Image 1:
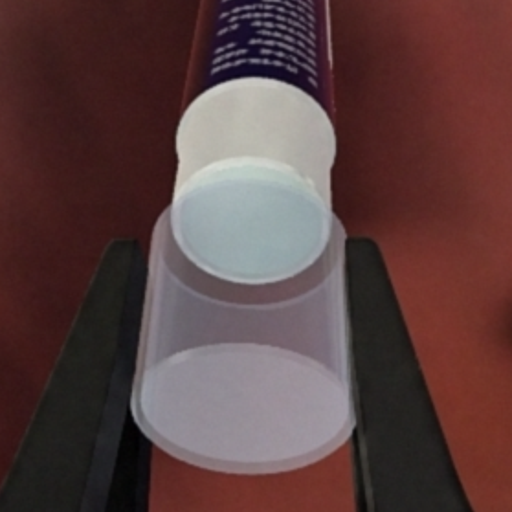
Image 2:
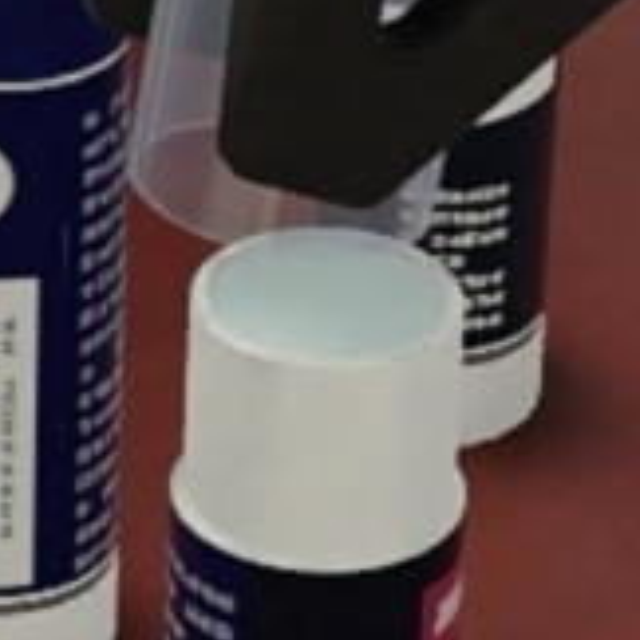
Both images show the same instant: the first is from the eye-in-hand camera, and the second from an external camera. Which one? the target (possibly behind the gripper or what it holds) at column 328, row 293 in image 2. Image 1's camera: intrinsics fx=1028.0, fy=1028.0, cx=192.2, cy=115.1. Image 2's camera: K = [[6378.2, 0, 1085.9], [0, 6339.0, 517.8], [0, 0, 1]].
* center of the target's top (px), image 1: [250, 224]
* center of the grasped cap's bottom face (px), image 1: [249, 247]
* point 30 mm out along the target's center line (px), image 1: [240, 387]
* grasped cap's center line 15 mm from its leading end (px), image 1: [246, 344]
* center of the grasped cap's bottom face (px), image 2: [279, 190]
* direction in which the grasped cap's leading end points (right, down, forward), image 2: [-0.23, 0.86, 0.45]
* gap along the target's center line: 10.5 mm
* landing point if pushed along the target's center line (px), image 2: [274, 300]
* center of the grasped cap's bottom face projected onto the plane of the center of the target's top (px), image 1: [252, 198]

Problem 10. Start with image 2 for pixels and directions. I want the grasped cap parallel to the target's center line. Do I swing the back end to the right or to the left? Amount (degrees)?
8 deg left

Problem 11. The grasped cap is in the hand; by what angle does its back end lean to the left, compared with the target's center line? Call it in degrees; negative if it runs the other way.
-8

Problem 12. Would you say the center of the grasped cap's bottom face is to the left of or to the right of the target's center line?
left

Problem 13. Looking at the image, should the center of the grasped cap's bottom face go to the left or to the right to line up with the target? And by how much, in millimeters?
4.3 mm right

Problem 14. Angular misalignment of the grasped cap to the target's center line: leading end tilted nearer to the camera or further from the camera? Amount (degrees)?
4 deg nearer

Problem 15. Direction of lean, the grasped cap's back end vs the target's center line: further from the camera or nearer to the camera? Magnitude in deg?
4 deg further

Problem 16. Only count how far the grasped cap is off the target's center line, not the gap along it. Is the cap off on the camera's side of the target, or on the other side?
the camera's side

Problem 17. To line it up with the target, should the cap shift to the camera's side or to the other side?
the other side
